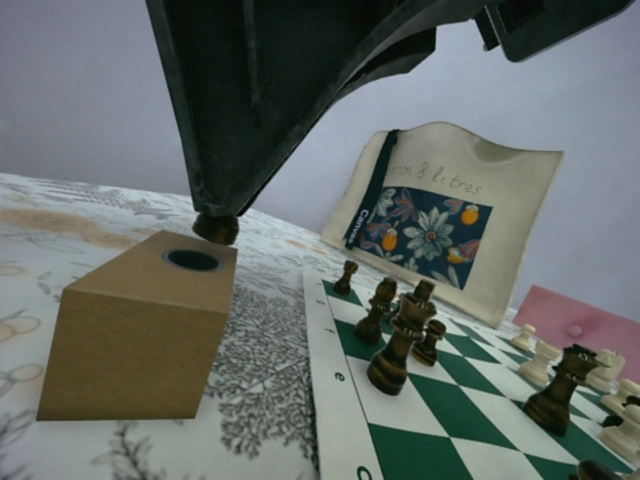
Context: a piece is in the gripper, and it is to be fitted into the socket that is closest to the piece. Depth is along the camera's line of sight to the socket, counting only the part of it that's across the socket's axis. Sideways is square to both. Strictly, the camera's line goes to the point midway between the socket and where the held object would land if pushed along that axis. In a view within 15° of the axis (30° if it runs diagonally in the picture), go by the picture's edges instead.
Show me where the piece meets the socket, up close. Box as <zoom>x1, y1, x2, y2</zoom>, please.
<zoom>160, 170, 280, 290</zoom>
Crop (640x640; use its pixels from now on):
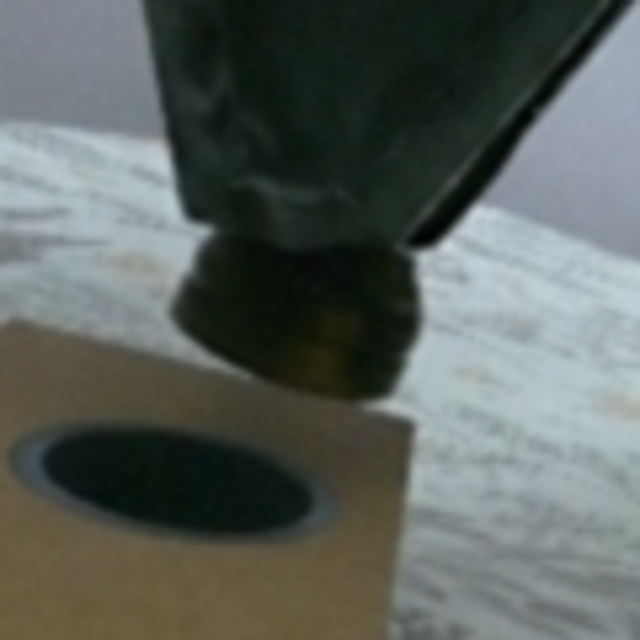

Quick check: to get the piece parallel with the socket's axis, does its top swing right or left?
left

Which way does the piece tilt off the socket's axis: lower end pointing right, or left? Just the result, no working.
left

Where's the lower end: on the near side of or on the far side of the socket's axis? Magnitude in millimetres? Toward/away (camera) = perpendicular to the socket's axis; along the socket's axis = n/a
far side, 1.3 mm

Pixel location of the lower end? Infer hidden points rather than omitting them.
[284, 354]

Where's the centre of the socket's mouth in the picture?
[184, 479]

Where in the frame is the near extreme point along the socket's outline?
[167, 527]

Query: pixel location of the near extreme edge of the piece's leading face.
[277, 387]

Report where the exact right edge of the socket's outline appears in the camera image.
[314, 505]

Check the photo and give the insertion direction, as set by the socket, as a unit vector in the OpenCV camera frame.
[-0.35, 0.93, 0.14]

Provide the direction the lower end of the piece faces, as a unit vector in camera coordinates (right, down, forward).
[-0.46, 0.88, 0.10]

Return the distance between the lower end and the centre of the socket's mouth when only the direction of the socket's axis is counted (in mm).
10.5 mm

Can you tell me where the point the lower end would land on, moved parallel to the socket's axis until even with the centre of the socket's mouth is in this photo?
[245, 485]

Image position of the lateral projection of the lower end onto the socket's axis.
[224, 344]
